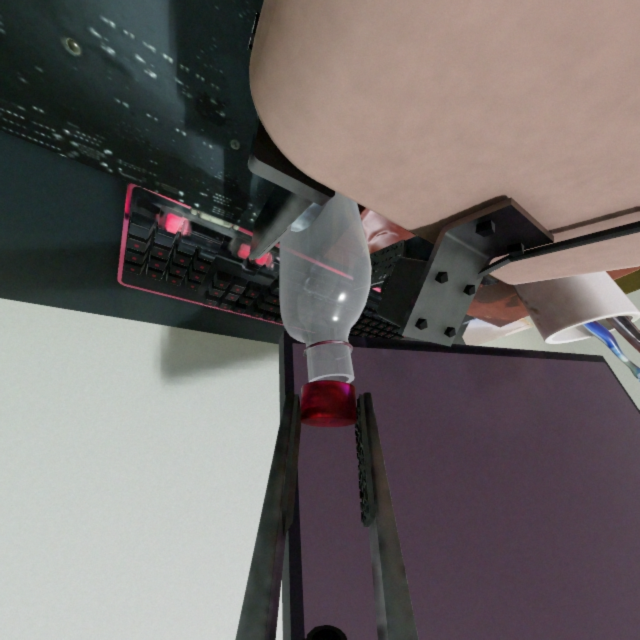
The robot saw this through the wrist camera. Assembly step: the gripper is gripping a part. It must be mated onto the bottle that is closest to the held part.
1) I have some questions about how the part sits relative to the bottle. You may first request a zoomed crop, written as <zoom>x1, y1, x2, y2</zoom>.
<zoom>270, 350, 370, 450</zoom>
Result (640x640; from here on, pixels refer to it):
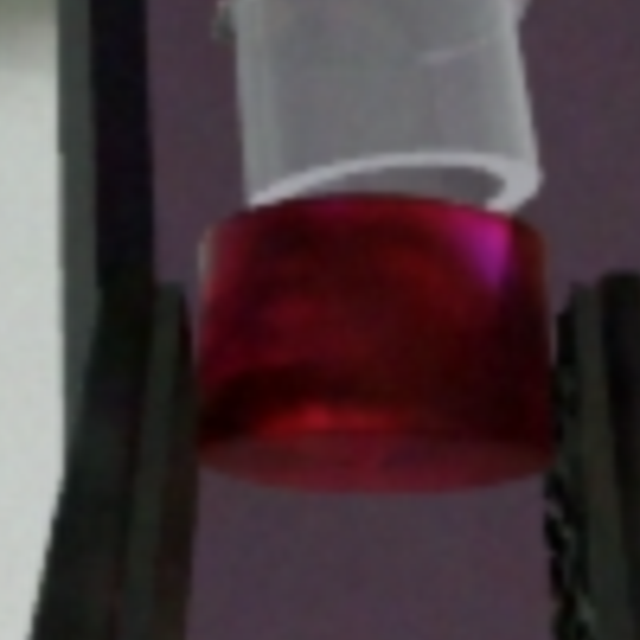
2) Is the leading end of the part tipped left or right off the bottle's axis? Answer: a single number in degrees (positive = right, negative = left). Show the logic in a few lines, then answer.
Leading end at (372, 248)
10 mm back along its center line: (372, 367)
If it were straight, that would be at (385, 367)
The difference has a component of 12.6 px left
At about 11.92 px/mm, that's 12.6 / 11.92 = 1.1 mm
Its back end leans asin(1.1 / 10) = 6° that way, so its leading end points right
=> 6
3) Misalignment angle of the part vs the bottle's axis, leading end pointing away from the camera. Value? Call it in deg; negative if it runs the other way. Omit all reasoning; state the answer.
2
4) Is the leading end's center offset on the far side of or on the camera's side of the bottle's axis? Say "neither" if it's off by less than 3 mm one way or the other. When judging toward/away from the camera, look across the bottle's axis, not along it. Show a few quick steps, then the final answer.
Leading end at (372, 248), bottle at (394, 199)
Gap along the axis ≈ 2.6 mm
Pushed straight on, it lands at (368, 218)
Its miss has a component of 16.3 px away from the camera
Scale that way ≈ 3.16 px/mm
Offset = 16.3 / 3.16 = 5.2 mm
=> far side
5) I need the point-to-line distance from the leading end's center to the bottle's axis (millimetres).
5.7
